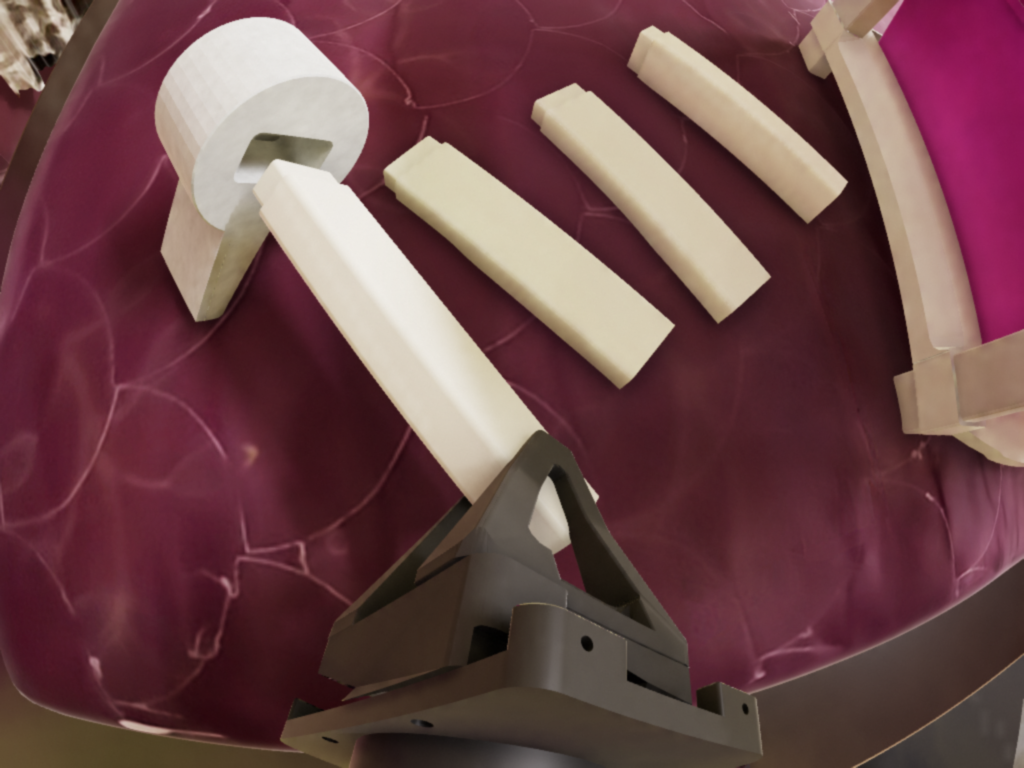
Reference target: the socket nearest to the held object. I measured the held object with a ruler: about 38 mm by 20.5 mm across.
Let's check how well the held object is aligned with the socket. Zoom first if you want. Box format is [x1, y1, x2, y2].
[120, 30, 600, 510]
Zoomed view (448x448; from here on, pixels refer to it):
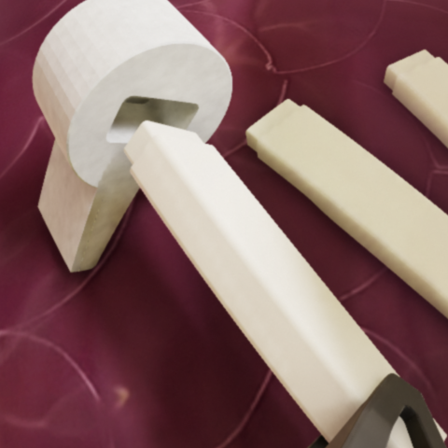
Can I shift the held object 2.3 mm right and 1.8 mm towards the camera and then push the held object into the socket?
Not yet. Twist the held object 9° counterclockwise, as seen from its back end. Then make that move, and guide it straight in.
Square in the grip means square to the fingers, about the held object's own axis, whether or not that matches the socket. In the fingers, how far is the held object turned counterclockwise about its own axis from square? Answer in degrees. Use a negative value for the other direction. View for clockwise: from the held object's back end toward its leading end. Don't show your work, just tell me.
-9
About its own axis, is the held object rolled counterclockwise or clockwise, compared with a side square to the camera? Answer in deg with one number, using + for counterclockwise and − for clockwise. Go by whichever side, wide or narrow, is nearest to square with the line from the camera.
27
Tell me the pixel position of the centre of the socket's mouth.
x=153, y=121
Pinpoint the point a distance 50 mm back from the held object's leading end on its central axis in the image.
x=224, y=226
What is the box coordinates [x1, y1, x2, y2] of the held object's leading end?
[121, 119, 198, 161]
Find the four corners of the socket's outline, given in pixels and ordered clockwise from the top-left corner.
x=126, y=94, x=201, y=104, x=177, y=144, x=103, y=142
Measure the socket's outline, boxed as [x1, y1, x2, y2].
[103, 94, 201, 144]
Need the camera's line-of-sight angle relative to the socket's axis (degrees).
48°
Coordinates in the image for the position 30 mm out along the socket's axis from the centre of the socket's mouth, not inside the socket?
x=186, y=166
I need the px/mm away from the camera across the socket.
1.5
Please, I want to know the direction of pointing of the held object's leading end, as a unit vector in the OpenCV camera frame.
[-0.63, -0.77, 0.10]
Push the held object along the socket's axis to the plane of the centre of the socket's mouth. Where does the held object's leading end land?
x=151, y=127
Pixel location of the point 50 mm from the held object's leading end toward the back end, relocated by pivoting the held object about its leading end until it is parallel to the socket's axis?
x=223, y=225
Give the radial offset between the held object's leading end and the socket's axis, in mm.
2.9 mm
